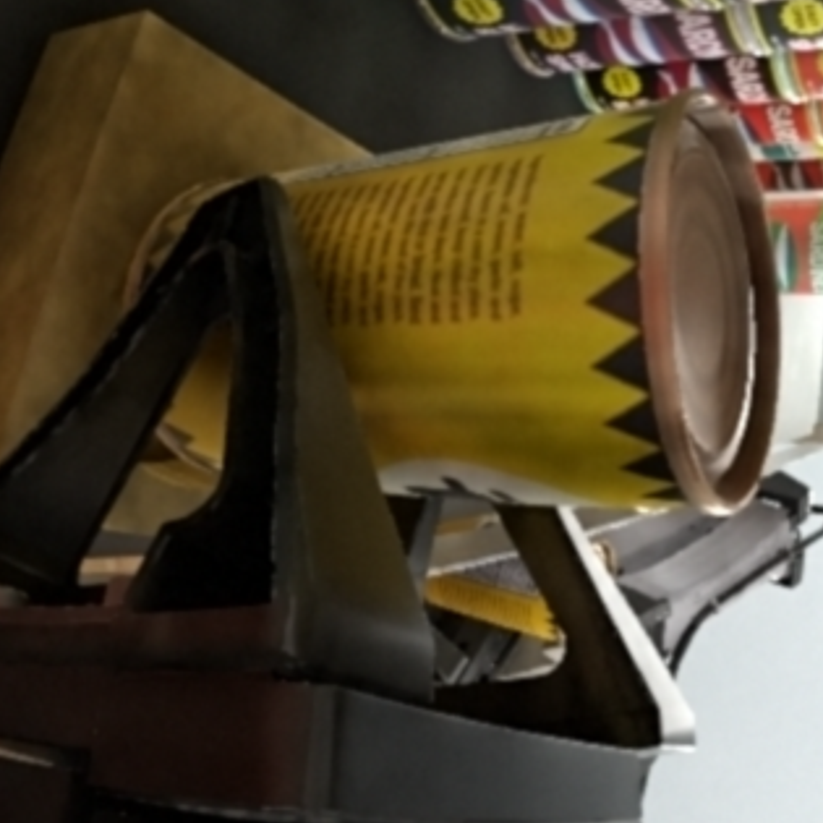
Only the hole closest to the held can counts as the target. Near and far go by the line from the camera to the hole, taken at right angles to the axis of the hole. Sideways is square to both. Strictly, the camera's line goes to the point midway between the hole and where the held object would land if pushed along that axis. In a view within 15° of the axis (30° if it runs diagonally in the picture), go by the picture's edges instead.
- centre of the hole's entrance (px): (221, 350)
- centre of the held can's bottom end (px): (242, 327)
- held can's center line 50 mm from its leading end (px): (483, 319)
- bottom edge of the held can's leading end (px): (228, 475)
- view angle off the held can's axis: 43°
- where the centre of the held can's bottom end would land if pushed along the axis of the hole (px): (210, 321)
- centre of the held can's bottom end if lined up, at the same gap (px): (253, 357)
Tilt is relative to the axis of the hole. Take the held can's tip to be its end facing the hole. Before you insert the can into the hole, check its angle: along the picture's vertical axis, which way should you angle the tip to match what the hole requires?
Up
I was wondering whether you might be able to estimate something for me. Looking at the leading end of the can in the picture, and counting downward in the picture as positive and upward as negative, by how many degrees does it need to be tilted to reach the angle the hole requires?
-8°
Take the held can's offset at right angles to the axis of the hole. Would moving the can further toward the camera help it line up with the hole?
No
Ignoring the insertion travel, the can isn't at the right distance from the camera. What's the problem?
It's too close to the camera.
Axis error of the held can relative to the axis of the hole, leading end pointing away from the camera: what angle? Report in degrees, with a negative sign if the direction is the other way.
-1
